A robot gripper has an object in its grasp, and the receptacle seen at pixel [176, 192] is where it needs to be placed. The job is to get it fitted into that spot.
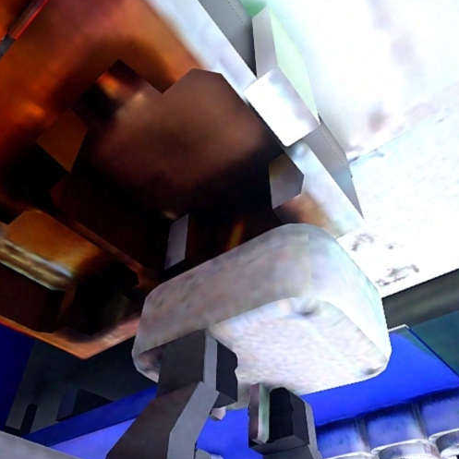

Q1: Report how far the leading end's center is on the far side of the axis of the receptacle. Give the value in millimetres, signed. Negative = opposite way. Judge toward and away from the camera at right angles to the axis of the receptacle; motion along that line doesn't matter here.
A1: 21.7

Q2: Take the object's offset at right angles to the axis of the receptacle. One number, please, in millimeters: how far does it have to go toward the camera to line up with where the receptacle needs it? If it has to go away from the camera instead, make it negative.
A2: +21.7 mm

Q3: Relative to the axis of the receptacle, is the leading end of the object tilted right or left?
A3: right

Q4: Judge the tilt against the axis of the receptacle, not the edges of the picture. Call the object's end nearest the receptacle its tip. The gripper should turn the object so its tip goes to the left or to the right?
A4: So the tip goes to the left.

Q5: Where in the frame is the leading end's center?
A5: (257, 294)

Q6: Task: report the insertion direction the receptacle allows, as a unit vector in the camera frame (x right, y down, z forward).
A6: [0.01, -0.76, 0.65]

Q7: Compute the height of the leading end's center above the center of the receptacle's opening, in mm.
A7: 31.4 mm

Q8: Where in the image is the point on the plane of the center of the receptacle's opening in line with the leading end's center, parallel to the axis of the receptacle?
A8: (254, 235)
